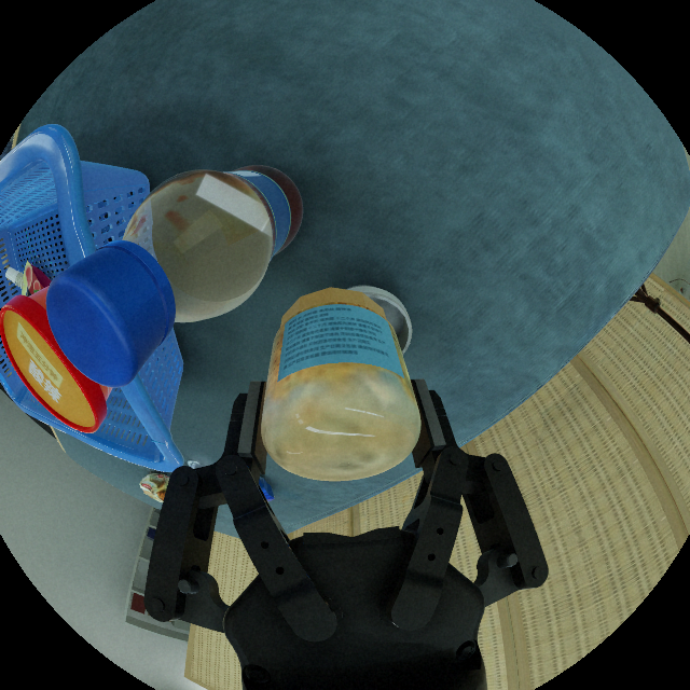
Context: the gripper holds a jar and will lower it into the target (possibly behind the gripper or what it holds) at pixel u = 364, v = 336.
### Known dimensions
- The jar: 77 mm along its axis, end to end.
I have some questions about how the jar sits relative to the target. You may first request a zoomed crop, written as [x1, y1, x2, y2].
[100, 170, 530, 600]
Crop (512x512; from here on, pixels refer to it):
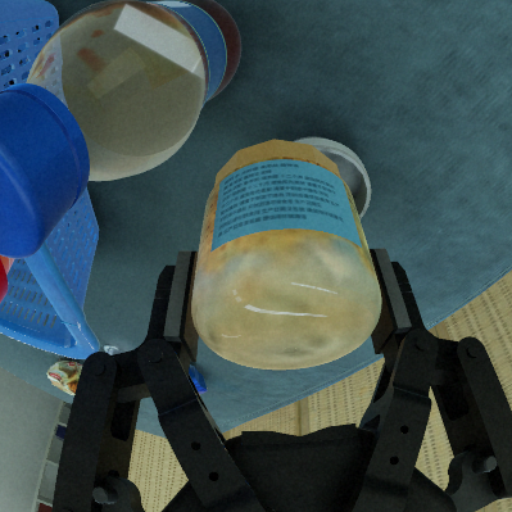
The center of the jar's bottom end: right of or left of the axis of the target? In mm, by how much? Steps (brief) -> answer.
Leading end at (278, 195), target at (314, 198)
Gap along the axis ≈ 32.2 mm
Pushed straight in, it lands at (280, 163)
Its miss has a component of 32.9 px left
Scale that way ≈ 1.71 px/mm
Offset = 32.9 / 1.71 = 19.2 mm
Answer: 19.2 mm left
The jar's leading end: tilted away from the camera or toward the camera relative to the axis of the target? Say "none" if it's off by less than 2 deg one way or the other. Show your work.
Leading end at (278, 195)
50 mm back along its center line: (284, 283)
If it were straight, that would be at (275, 273)
The difference has a component of 11.2 px away from the camera
At about 1.79 px/mm, that's 11.2 / 1.79 = 6.3 mm
Its rear end leans asin(6.3 / 50) = 7° that way, so its leading end points toward the camera
Answer: Toward
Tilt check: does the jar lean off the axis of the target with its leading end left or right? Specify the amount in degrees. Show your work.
Leading end at (278, 195)
50 mm back along its center line: (284, 283)
If it were straight, that would be at (275, 273)
The difference has a component of 7.7 px right
At about 2.71 px/mm, that's 7.7 / 2.71 = 2.8 mm
Its rear end leans asin(2.8 / 50) = 3° that way, so its leading end points left
Answer: 3 deg left
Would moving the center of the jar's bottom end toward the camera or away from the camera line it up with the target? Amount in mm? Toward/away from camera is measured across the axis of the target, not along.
25.1 mm away
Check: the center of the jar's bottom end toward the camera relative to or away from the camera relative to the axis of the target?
Toward
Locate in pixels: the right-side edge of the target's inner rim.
(367, 195)
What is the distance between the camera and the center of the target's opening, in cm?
19.6 cm
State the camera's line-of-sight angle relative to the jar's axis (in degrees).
41
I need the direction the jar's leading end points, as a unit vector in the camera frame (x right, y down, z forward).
[-0.07, -0.68, 0.73]
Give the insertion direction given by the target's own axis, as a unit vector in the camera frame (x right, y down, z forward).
[-0.01, -0.59, 0.81]
